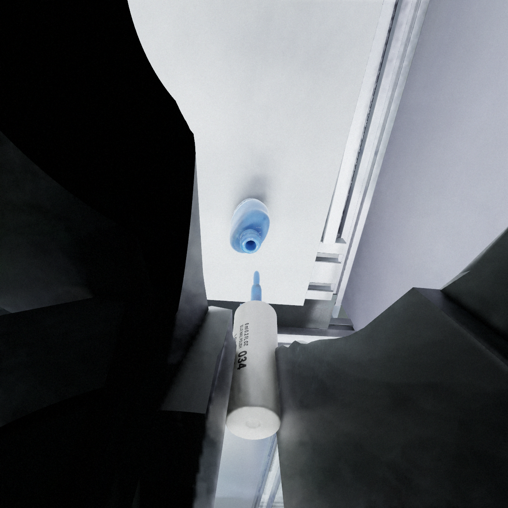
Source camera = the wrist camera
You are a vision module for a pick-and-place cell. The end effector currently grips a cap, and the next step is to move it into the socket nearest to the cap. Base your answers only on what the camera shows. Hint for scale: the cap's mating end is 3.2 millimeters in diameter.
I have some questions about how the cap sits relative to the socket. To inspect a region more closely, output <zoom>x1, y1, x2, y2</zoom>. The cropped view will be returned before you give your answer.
<zoom>210, 210, 310, 310</zoom>
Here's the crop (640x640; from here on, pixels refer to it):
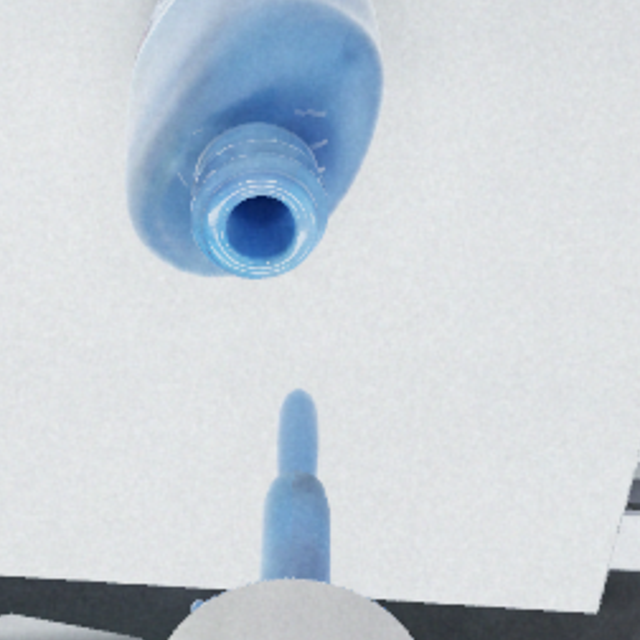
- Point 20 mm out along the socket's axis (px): (269, 336)
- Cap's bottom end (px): (298, 396)
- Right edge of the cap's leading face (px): (316, 394)

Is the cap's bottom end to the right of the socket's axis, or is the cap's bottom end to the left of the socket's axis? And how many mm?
Right, 1.9 mm
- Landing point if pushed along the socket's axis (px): (281, 227)
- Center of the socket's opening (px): (260, 228)
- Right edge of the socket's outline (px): (295, 225)

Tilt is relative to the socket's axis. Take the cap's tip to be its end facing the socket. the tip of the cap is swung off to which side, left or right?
right

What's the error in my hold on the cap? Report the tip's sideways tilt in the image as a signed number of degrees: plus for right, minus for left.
4°
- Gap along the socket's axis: 29.7 mm
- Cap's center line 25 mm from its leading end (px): (294, 594)
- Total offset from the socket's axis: 1.9 mm
